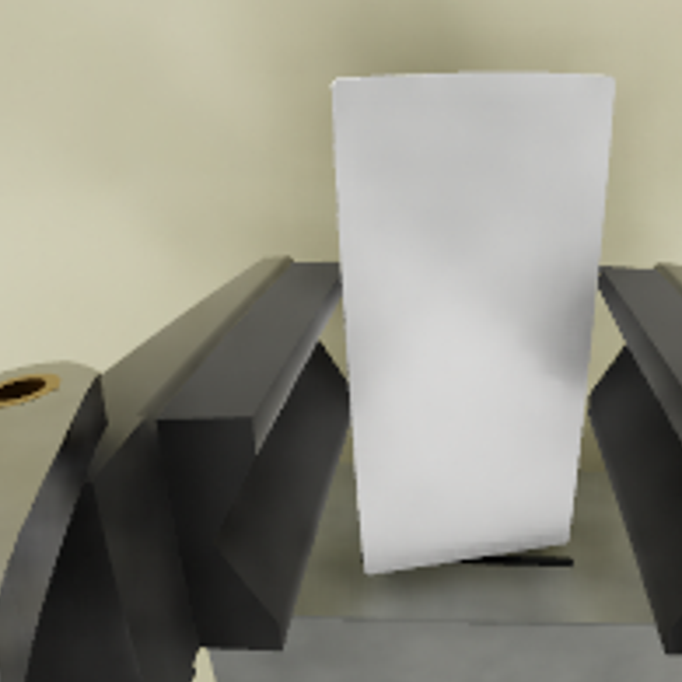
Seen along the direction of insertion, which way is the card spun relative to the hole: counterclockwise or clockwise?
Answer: It's spun counterclockwise.
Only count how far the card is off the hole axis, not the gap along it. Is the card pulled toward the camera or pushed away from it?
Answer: pulled
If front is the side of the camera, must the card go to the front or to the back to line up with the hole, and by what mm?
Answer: To the back, 2 mm.
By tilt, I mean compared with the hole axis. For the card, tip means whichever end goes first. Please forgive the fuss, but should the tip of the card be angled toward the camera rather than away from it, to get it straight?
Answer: Yes
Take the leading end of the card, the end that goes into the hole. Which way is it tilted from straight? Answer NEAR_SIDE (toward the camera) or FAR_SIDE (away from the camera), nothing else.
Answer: FAR_SIDE
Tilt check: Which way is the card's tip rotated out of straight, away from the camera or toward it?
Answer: The tip is rotated 2° away from the camera.
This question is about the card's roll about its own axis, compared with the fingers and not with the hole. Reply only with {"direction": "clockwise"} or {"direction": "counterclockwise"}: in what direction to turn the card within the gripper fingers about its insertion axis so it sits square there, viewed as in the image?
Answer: {"direction": "clockwise"}
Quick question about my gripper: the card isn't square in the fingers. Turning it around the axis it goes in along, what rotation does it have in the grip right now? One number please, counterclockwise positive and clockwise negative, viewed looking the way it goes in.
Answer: 14°
